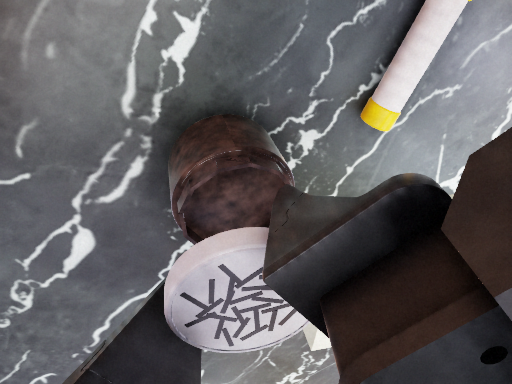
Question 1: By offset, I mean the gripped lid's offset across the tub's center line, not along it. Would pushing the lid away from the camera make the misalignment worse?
Yes
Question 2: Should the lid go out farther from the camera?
No
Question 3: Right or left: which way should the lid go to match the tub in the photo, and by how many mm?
Right, 5.3 mm
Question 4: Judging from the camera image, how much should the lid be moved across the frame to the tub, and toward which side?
5.3 mm toward the right
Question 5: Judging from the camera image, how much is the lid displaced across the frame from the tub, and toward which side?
5.3 mm toward the left
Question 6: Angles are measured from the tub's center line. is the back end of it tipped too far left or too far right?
left
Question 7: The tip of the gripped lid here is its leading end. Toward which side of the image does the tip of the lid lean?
Right
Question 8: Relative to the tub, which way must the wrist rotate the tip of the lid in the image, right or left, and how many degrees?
Left, 4.3 degrees
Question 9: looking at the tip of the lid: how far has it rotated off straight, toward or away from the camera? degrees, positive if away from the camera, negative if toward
+1.9°
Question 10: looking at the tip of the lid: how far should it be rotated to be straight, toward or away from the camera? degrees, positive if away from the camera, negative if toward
-1.9°
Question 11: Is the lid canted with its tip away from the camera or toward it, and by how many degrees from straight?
Tip away from the camera, 1.9°
